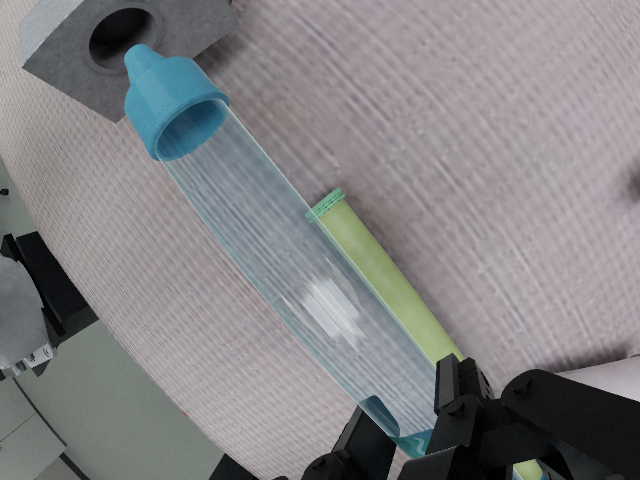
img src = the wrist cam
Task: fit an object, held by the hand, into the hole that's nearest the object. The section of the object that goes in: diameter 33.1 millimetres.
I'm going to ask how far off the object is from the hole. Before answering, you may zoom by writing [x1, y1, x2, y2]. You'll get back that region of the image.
[0, 0, 360, 360]
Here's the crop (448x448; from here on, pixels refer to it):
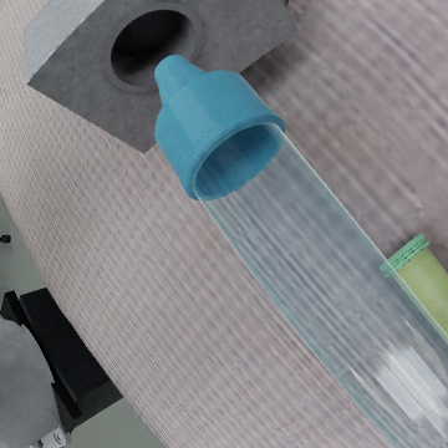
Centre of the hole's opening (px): (154, 49)
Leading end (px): (168, 66)
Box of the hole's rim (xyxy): [110, 9, 196, 86]
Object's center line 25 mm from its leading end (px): (201, 111)
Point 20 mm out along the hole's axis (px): (167, 75)
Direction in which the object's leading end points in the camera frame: [-0.63, -0.78, -0.03]
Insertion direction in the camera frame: [-0.57, -0.81, 0.14]
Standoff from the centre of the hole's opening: 26.0 mm
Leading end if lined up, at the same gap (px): (171, 84)
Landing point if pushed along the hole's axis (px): (151, 32)
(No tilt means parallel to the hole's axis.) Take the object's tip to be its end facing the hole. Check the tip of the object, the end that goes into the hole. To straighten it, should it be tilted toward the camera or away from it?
Away from it
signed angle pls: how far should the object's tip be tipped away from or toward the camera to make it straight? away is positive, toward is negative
+8°
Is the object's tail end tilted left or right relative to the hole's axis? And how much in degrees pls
6 deg right
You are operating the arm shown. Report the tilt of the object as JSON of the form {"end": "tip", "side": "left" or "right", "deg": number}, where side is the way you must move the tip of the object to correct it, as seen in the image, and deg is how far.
{"end": "tip", "side": "right", "deg": 6}
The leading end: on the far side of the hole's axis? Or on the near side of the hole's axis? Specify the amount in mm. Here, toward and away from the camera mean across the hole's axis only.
8.0 mm to the near side
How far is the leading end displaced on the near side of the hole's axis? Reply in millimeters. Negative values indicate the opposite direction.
+8.0
